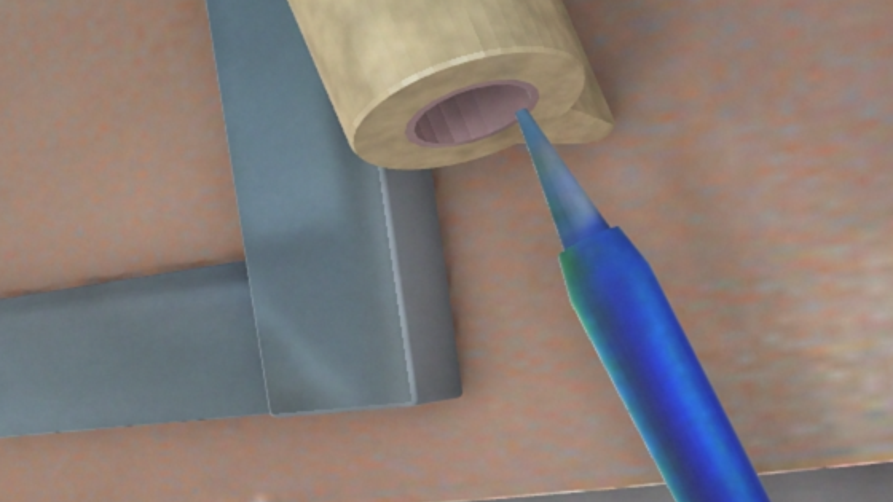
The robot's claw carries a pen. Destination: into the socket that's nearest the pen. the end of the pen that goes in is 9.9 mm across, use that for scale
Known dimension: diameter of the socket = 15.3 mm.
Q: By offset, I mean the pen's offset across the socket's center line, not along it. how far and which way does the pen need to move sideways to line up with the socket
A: 6 mm left
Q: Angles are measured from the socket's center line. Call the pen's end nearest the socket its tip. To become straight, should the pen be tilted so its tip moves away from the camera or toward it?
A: It should be tilted so its tip moves away from the camera.
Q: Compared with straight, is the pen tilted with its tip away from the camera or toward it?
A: It's tilted with its tip toward the camera.
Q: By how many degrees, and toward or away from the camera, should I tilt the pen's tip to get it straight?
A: 7.1 degrees, away from the camera.
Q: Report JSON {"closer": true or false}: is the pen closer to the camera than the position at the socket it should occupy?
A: {"closer": true}
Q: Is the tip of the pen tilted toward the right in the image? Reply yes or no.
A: no
